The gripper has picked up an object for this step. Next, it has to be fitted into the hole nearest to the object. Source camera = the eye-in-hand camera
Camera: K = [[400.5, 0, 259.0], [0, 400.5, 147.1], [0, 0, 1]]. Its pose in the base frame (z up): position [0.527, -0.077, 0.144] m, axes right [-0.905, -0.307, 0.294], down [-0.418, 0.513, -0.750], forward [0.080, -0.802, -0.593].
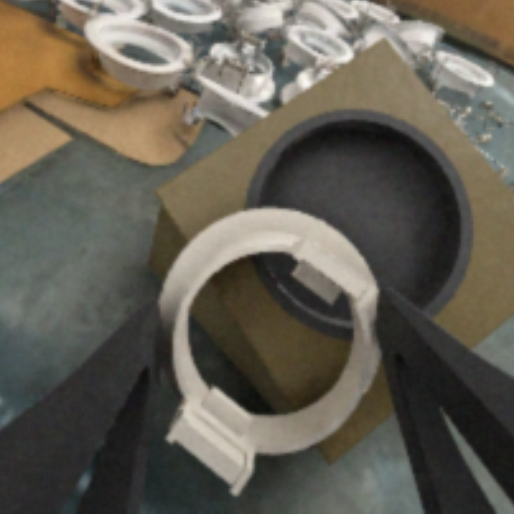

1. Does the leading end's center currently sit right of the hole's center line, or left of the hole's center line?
left
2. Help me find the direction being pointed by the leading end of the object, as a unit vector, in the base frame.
[0.03, -0.73, -0.69]
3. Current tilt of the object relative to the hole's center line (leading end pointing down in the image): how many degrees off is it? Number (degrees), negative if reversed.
-4
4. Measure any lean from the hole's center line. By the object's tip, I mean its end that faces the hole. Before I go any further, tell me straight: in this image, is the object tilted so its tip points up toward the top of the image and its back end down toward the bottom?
Yes
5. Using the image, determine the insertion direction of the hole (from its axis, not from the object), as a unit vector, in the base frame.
[0.00, -0.68, -0.74]
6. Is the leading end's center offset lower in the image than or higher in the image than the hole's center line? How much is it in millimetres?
28.1 mm lower
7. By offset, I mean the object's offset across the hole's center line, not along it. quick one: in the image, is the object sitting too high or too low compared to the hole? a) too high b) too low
b
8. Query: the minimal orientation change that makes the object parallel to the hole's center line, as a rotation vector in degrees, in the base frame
[4, 1, -1]
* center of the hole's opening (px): (358, 218)
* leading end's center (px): (270, 321)
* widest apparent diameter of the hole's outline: 213 px
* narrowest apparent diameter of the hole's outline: 201 px
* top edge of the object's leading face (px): (269, 207)
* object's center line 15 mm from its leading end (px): (271, 341)
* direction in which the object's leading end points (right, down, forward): [0.00, 0.13, 0.99]
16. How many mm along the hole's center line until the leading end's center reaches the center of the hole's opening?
Unclear from nearly end-on: about 0 to 12 mm. A side view would help.
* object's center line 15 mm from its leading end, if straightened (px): (272, 336)
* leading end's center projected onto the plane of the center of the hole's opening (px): (269, 316)
